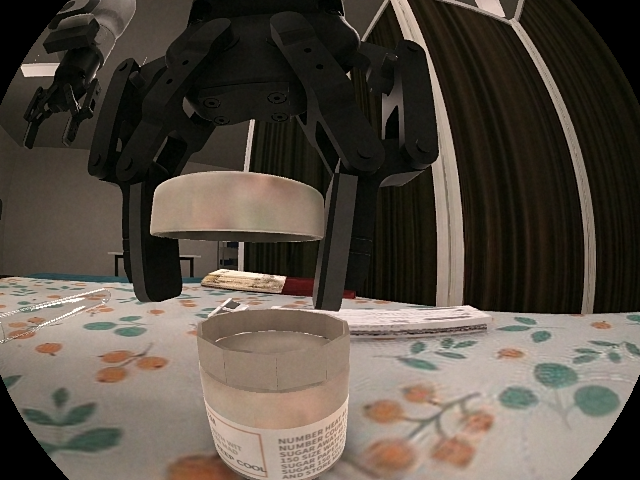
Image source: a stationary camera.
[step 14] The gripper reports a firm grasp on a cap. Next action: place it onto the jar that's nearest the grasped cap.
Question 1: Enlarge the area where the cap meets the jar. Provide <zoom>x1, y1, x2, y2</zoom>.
<zoom>50, 130, 400, 480</zoom>
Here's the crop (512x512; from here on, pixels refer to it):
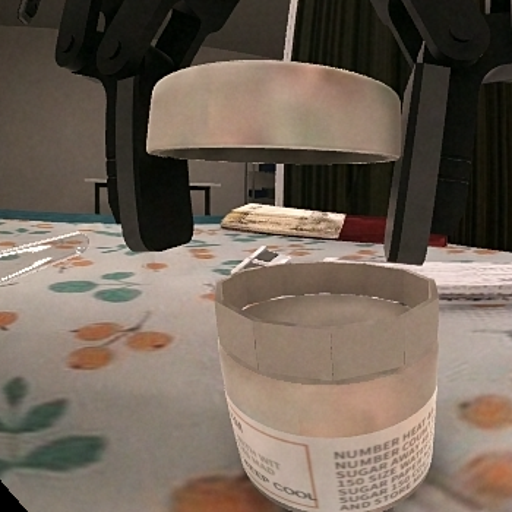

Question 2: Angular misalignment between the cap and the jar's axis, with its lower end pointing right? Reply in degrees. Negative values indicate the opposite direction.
0

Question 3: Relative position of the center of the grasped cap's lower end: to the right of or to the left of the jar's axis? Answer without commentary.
left

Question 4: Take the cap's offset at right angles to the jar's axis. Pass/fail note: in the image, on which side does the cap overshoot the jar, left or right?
Left

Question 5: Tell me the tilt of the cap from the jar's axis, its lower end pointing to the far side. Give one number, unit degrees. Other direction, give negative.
1

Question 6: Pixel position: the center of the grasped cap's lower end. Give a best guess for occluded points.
(273, 158)

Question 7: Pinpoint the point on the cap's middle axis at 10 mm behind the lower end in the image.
(275, 112)

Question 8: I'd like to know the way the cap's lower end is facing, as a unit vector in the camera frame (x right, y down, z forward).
[0.00, 1.00, -0.06]

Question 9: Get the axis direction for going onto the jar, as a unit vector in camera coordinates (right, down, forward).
[-0.01, 1.00, -0.07]

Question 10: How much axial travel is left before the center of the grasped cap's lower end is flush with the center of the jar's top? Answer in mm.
27 mm

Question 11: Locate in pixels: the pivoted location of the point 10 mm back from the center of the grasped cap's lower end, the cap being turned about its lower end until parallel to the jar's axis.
(275, 112)

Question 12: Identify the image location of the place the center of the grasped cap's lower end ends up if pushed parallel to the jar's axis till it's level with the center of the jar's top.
(275, 282)
